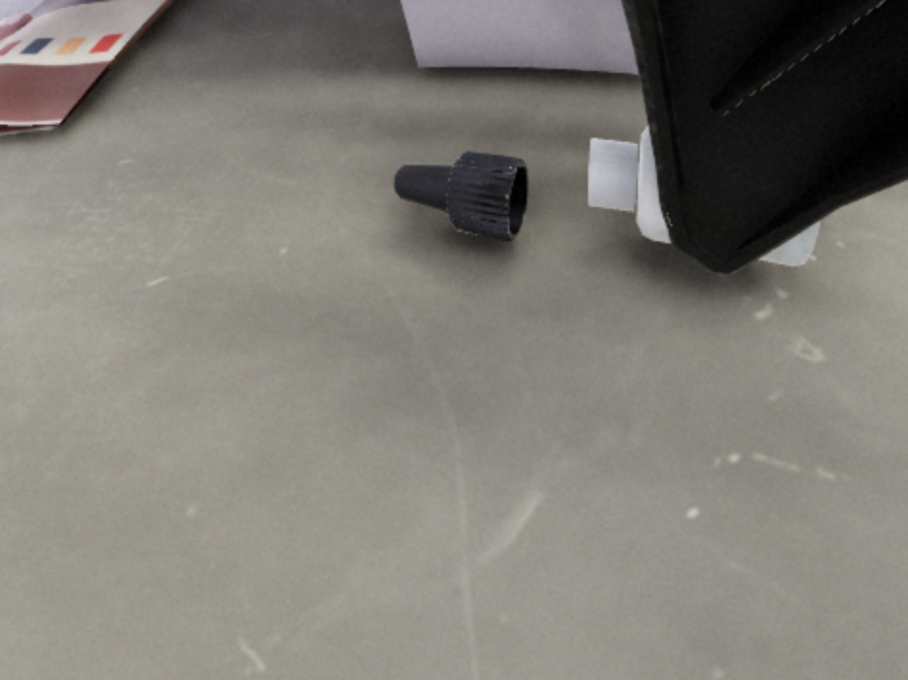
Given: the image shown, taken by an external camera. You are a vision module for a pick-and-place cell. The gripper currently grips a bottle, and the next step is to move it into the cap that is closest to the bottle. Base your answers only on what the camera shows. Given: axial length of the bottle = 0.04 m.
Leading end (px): (590, 171)
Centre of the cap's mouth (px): (518, 200)
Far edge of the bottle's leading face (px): (591, 173)
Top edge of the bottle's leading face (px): (591, 138)
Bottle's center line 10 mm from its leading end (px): (646, 179)
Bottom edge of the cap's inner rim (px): (513, 235)
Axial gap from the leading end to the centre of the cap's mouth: 13 mm
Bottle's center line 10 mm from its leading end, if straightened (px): (645, 183)
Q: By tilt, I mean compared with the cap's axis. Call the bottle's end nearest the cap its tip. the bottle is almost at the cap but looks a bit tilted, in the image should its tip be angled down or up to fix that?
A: its tip should be angled up.
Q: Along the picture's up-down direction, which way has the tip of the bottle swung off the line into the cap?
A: Downward
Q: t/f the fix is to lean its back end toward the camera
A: true
